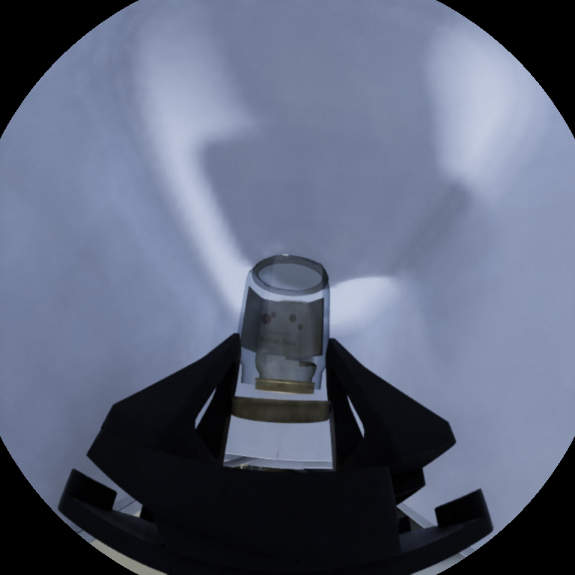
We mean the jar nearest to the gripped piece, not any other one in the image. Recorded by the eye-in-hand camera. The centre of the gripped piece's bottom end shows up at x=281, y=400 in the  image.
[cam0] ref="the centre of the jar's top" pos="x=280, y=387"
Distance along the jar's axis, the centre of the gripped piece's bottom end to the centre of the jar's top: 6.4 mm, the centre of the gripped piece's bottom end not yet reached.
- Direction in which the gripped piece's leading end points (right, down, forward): [0.04, -0.87, 0.49]
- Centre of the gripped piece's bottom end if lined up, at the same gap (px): x=279, y=399
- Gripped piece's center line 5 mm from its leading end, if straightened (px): x=280, y=409
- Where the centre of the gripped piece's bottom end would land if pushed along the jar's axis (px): x=282, y=387

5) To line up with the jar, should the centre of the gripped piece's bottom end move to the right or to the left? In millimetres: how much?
1 mm left

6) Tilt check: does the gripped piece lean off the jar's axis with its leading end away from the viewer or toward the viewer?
Away
